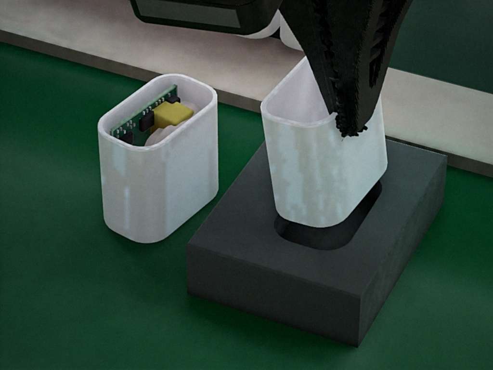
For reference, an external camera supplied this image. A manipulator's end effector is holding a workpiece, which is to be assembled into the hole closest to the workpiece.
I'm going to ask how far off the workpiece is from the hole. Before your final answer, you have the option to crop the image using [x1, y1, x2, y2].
[230, 60, 480, 310]
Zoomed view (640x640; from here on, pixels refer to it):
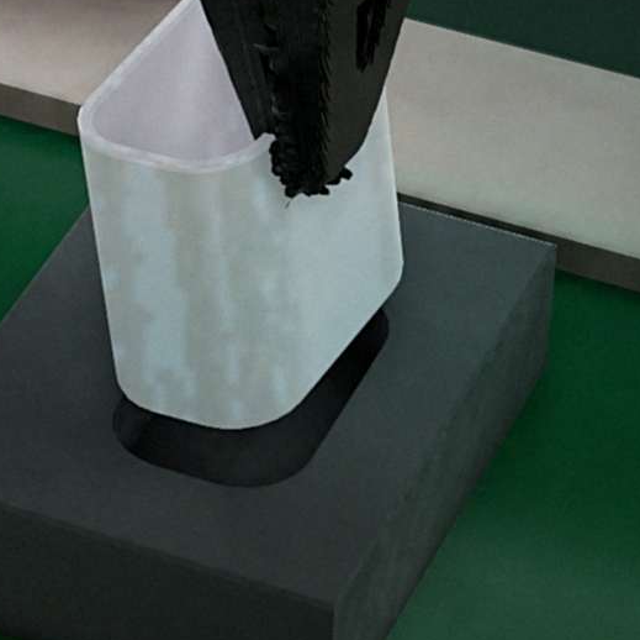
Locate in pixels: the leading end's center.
(261, 325)
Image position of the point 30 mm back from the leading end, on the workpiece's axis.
(238, 140)
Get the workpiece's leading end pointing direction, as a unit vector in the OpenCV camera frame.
[0.13, 0.80, 0.59]
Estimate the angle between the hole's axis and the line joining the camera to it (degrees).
51 degrees
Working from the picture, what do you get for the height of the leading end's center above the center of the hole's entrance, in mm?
3.6 mm
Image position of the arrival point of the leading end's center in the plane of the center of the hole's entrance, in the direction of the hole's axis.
(261, 346)
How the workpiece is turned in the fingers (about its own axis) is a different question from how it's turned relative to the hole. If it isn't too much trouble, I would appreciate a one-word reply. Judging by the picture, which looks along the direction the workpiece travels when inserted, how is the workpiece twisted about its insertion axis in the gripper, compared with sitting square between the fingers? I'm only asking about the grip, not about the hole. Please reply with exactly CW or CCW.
CW
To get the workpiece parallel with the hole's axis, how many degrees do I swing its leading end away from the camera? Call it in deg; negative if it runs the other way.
2
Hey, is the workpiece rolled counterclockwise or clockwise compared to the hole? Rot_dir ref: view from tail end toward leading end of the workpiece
Clockwise
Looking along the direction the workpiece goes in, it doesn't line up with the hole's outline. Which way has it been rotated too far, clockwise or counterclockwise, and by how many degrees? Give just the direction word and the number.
clockwise 7
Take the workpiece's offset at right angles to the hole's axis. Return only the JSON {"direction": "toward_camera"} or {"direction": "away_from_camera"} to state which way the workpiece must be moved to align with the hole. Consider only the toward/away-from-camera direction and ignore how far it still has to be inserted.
{"direction": "toward_camera"}
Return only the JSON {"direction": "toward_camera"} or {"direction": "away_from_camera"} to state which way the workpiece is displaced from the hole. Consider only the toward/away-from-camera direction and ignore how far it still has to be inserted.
{"direction": "away_from_camera"}
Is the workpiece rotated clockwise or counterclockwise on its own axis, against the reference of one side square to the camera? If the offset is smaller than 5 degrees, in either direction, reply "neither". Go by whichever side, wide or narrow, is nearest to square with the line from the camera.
Clockwise
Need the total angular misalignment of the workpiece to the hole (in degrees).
8 degrees
